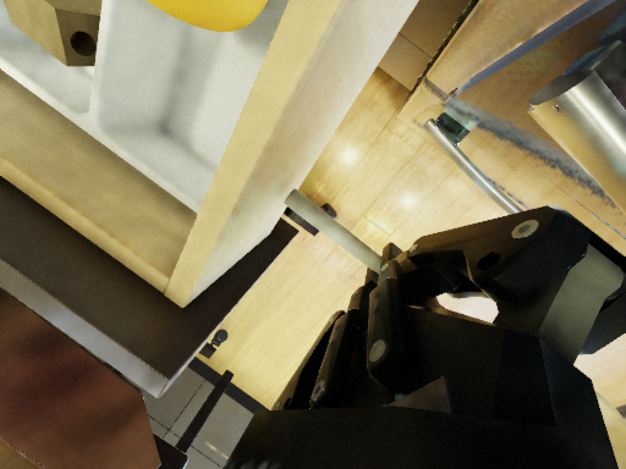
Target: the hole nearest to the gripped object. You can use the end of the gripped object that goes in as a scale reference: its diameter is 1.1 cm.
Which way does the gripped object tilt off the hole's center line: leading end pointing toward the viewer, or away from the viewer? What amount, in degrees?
Toward, 3.9°

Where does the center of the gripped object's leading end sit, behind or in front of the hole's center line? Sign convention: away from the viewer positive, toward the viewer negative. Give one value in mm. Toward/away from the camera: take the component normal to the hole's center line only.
1.8

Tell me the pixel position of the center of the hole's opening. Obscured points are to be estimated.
(83, 44)

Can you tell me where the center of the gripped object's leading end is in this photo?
(288, 195)

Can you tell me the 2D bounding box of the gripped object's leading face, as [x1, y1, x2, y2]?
[283, 187, 294, 202]

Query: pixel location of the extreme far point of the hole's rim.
(94, 52)

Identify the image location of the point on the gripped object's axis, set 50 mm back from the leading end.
(356, 248)

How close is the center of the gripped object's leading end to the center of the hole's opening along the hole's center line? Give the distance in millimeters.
137.6 mm

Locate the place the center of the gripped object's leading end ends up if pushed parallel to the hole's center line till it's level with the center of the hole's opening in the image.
(91, 40)
